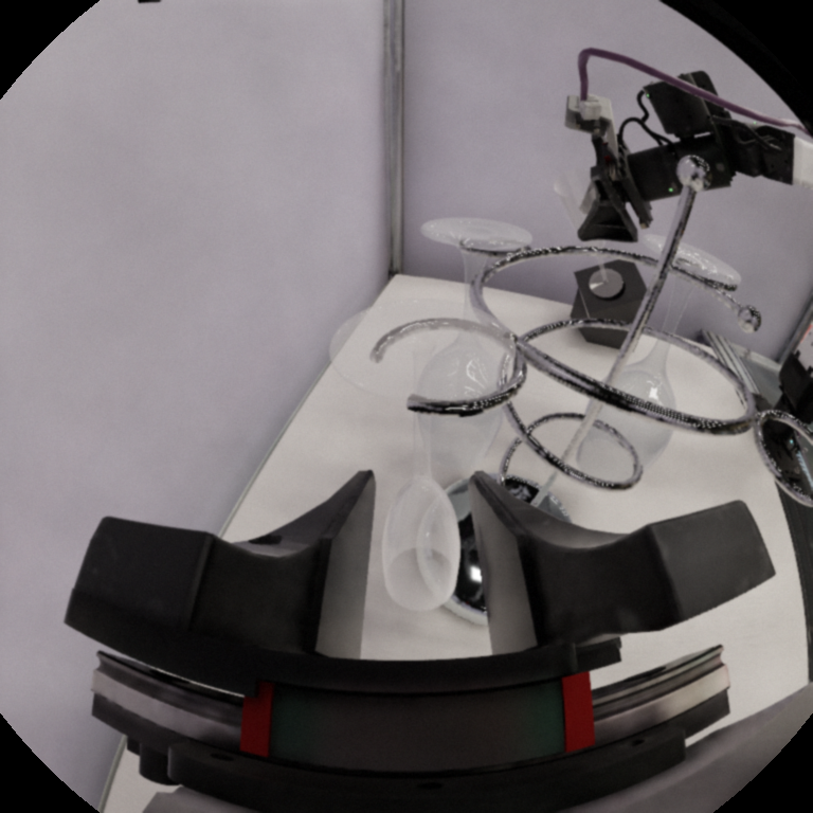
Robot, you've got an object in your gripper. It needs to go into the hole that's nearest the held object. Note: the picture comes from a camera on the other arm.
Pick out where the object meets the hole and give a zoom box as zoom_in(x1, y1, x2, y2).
zoom_in(500, 150, 680, 330)
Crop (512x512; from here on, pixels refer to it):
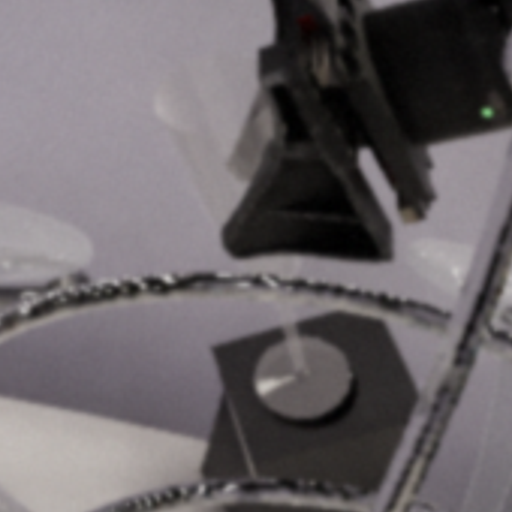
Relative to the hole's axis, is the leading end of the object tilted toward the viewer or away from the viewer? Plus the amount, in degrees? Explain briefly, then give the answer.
Leading end at x=302, y=377
50 mm back along its center line: x=288, y=321
If it were straight, that would be at x=291, y=319
The difference has a component of 2.1 px toward the viewer
At about 1.43 px/mm, that's 2.1 / 1.43 = 1.5 mm
Its tail end leans asin(1.5 / 50) = 2° that way, so its leading end points away from the viewer
So: away, 2°
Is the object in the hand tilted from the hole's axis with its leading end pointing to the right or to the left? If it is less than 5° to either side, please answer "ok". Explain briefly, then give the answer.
Leading end at x=302, y=377
50 mm back along its center line: x=288, y=321
If it were straight, that would be at x=291, y=319
The difference has a component of 3.5 px to the left
At about 1.82 px/mm, that's 3.5 / 1.82 = 1.9 mm
Its tail end leans asin(1.9 / 50) = 2° that way, so its leading end points to the right
So: ok
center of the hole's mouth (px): x=308, y=387
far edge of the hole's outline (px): x=301, y=348
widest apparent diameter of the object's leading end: 96 px
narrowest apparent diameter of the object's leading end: 81 px
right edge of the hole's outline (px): x=357, y=381
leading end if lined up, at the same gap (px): x=308, y=383
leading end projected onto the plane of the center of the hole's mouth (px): x=303, y=381
